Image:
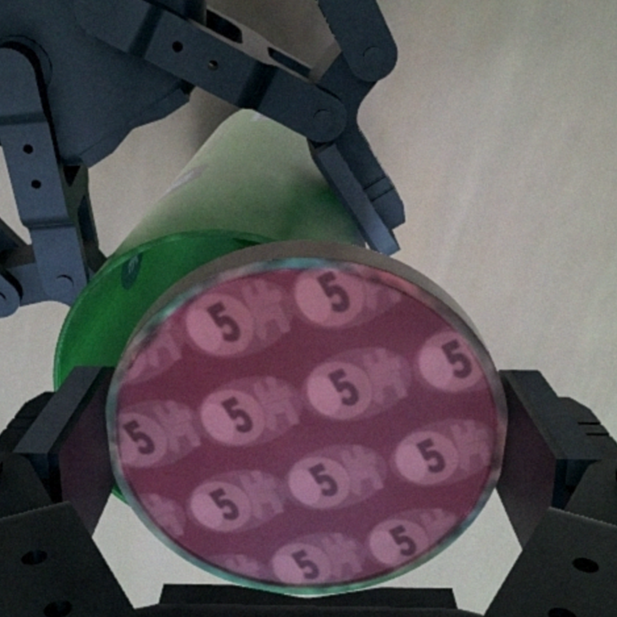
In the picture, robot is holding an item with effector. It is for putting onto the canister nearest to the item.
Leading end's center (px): (305, 419)

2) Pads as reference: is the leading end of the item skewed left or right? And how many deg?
0 degrees
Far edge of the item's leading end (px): (282, 565)
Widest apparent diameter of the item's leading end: 385 px
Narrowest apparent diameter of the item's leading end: 325 px
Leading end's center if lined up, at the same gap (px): (215, 417)
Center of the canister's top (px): (220, 395)

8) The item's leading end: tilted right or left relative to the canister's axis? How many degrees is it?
Left, 1 degree

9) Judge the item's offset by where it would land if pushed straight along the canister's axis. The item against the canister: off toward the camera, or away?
toward the camera

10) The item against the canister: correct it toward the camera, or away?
away
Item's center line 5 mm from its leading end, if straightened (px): (304, 432)
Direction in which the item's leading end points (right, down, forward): [0.03, -0.43, 0.90]
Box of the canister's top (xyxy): [50, 231, 390, 536]
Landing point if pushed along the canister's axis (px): (305, 396)

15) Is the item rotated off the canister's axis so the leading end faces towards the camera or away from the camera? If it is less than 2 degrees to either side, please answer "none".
Towards

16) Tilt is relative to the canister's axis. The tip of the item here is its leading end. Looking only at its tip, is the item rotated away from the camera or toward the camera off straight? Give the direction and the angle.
Toward the camera, 4°
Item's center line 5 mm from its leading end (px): (305, 434)

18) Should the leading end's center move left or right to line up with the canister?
Left
